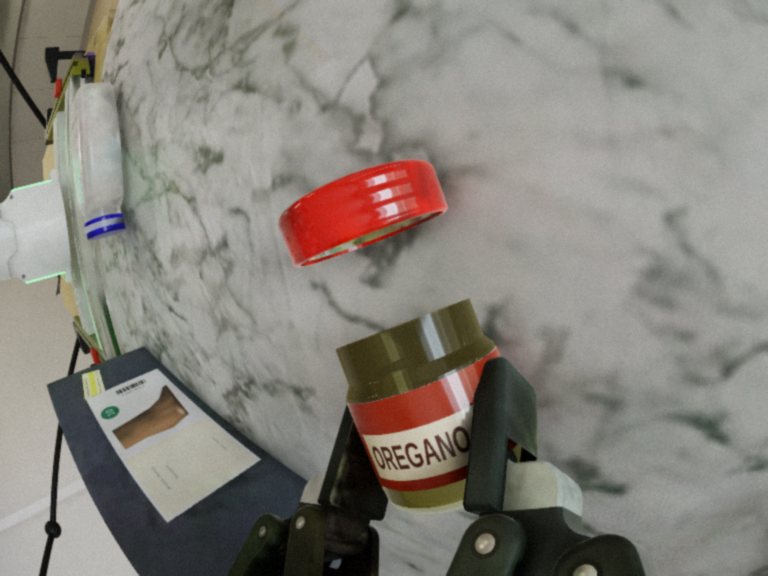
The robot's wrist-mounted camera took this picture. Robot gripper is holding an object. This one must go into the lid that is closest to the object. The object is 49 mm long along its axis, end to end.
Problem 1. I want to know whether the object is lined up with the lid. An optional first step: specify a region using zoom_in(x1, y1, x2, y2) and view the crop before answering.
zoom_in(90, 156, 510, 576)
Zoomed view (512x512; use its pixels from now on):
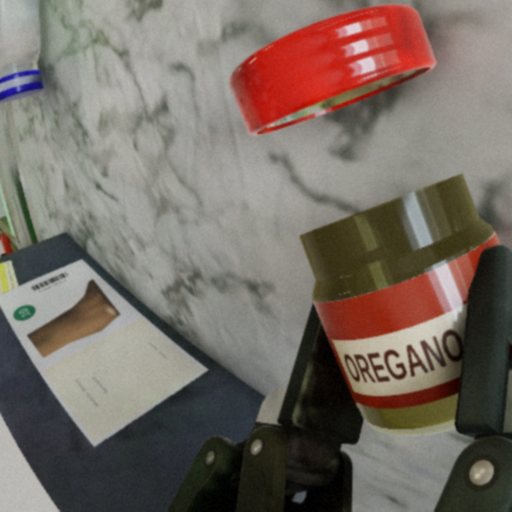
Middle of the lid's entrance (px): (343, 100)
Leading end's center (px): (380, 204)
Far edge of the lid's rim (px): (345, 106)
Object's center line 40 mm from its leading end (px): (439, 360)
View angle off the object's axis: 89 deg
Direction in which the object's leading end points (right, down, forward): [-0.35, -0.93, 0.13]
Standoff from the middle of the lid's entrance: 25 mm
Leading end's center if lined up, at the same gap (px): (383, 207)

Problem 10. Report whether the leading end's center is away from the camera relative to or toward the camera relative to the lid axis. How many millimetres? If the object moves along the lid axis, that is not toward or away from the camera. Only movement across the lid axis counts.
Can't tell exactly from this view: probably between 1 mm toward and 15 mm away. I'd look again from closer, or from another side.

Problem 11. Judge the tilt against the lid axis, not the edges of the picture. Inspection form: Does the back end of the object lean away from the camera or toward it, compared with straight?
The back end leans 11° toward the camera.

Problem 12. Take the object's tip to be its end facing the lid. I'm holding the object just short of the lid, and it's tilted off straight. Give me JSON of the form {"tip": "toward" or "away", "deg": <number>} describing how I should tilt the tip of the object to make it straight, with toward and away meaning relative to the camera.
{"tip": "toward", "deg": 11}
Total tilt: 11 deg
